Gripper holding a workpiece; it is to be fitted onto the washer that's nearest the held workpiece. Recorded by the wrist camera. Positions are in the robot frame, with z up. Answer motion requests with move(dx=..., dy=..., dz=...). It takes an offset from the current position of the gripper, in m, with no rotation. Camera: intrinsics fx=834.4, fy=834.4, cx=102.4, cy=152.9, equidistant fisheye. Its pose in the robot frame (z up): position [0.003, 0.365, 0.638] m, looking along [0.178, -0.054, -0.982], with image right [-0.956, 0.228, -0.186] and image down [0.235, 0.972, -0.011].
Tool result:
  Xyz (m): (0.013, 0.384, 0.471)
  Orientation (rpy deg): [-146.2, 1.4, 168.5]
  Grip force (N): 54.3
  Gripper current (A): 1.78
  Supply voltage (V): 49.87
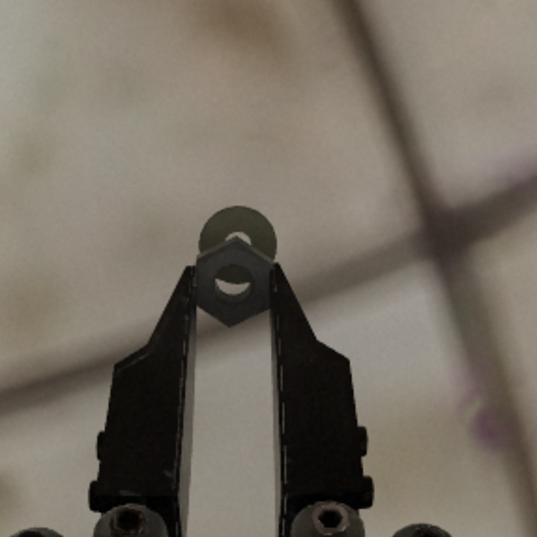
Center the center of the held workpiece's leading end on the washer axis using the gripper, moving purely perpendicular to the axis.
move(dx=-0.002, dy=-0.006, dz=0.000)

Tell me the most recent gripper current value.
1.78 A

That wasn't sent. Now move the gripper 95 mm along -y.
move(dx=0.000, dy=-0.095, dz=0.000)
